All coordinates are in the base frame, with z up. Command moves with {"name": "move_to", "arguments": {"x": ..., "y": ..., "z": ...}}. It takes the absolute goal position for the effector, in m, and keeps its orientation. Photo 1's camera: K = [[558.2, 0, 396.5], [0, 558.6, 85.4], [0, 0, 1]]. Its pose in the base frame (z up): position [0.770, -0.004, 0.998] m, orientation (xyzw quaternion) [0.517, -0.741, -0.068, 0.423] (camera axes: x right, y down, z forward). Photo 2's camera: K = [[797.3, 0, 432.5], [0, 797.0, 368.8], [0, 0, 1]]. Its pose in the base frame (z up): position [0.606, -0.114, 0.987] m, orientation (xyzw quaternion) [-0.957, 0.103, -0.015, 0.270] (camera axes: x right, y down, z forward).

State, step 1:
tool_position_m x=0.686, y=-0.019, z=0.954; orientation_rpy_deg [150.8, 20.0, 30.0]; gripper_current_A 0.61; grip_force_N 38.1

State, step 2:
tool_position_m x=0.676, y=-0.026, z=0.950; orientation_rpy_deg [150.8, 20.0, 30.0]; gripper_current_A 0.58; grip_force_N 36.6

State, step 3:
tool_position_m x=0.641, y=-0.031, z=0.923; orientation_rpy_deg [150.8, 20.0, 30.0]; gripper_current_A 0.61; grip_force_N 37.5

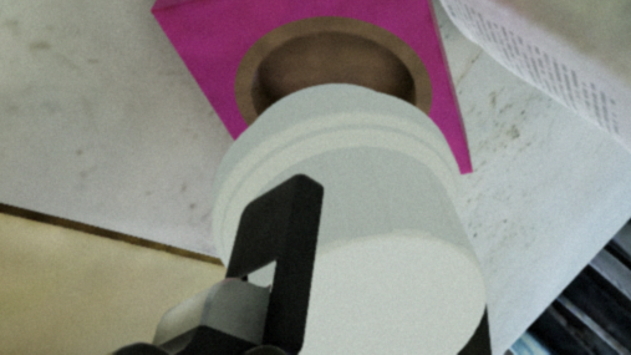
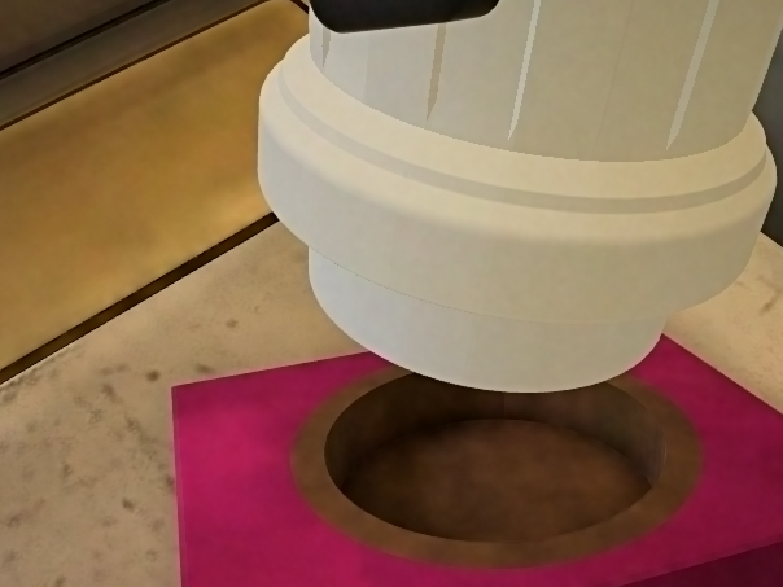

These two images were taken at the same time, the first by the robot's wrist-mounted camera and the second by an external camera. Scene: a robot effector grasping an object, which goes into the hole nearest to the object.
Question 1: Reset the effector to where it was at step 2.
{"name": "move_to", "arguments": {"x": 0.676, "y": -0.026, "z": 0.950}}

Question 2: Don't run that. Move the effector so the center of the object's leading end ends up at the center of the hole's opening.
{"name": "move_to", "arguments": {"x": 0.639, "y": -0.047, "z": 0.897}}
